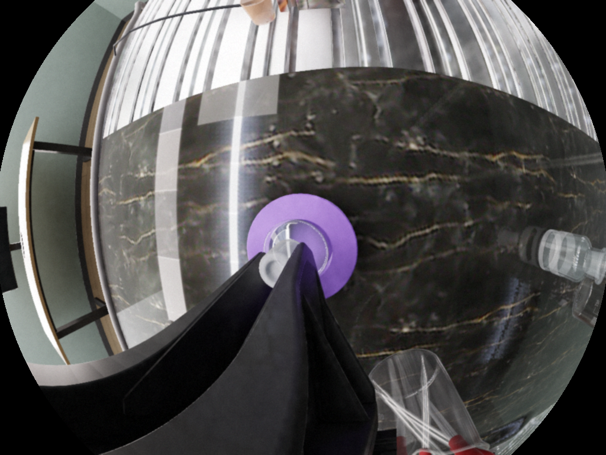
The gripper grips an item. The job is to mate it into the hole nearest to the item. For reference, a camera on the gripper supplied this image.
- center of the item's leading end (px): (296, 251)
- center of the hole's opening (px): (299, 251)
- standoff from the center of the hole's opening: 4.2 mm
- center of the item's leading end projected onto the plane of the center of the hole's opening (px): (297, 249)
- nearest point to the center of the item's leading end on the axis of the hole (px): (298, 253)
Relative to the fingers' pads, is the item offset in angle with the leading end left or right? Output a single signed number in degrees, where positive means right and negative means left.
+1
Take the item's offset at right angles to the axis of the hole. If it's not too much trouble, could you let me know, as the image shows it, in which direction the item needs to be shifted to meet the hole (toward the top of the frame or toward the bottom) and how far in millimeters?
Toward the bottom of the frame, 1.3 mm
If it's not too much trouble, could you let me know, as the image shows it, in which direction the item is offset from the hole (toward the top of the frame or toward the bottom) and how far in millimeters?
Toward the top of the frame, 1.3 mm
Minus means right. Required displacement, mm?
-1.1 mm
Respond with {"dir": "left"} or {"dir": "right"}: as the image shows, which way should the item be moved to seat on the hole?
{"dir": "right"}
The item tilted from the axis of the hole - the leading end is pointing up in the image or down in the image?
up
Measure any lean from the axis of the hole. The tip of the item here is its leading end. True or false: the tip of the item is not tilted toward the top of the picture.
False
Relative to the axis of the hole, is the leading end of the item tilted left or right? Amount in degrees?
right, 6°
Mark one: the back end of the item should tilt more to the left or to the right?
right
